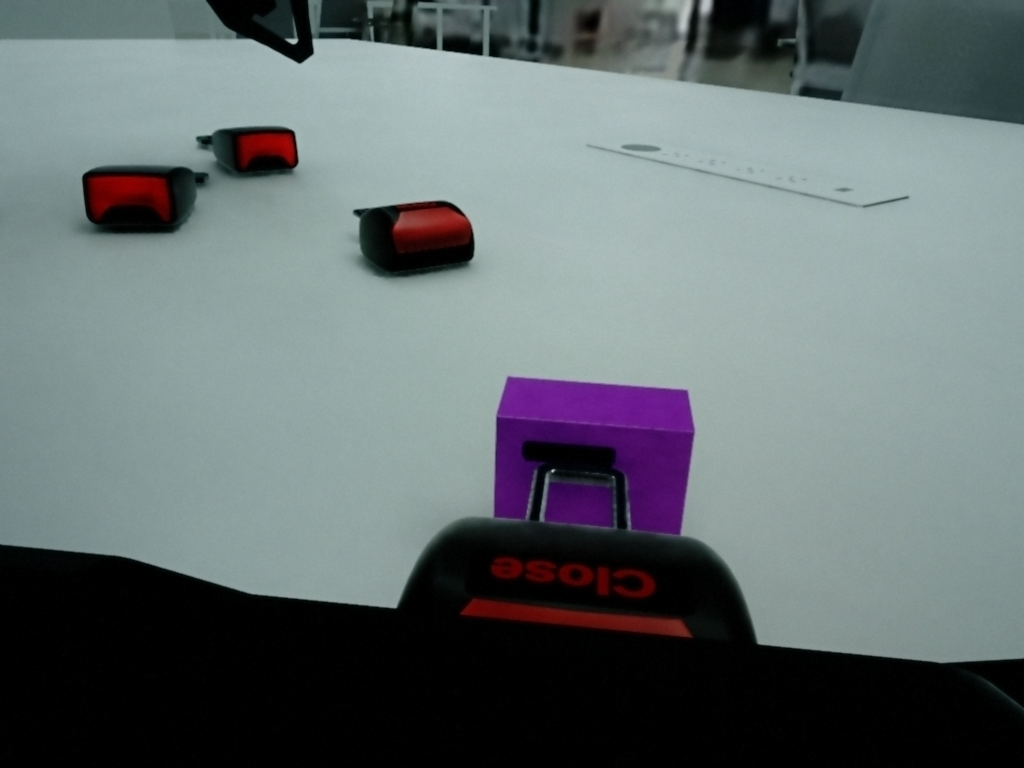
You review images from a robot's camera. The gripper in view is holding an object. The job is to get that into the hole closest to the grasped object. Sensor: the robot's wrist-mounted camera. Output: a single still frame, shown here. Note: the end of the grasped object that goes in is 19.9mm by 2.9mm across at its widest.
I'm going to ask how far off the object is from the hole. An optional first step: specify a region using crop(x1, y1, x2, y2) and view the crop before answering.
crop(310, 280, 790, 760)
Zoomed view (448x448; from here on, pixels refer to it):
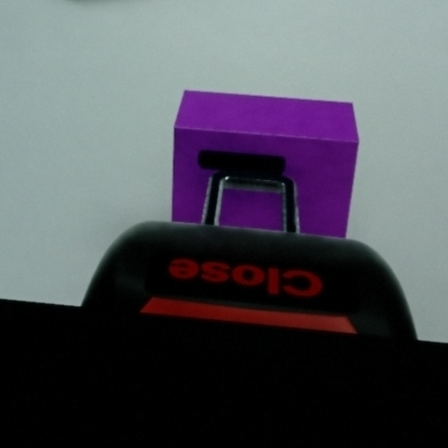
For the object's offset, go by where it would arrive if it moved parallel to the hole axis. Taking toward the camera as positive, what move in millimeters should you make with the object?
-6.8 mm
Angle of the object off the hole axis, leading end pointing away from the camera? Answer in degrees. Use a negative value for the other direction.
+4
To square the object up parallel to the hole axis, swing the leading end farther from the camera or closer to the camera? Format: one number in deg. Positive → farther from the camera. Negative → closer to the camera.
-4
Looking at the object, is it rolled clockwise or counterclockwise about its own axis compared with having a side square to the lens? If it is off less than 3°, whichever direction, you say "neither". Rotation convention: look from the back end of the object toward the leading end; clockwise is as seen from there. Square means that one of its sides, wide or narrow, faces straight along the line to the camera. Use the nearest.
neither
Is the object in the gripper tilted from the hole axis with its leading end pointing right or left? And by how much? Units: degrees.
0°
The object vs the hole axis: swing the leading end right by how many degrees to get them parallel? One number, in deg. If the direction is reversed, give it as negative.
0
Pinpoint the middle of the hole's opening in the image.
(241,162)
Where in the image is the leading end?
(253,176)
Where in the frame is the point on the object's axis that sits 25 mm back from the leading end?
(249,231)
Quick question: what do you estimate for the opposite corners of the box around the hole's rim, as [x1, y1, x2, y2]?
[197, 149, 286, 175]
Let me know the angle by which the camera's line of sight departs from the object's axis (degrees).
26
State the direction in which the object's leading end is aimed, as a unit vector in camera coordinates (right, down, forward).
[0.10, -0.35, 0.93]
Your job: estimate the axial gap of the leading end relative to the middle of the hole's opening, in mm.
18.2
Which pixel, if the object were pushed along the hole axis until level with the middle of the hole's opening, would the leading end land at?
(255,140)
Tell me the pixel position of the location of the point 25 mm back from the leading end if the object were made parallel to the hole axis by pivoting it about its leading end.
(248,239)
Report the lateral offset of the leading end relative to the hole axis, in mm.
7.5
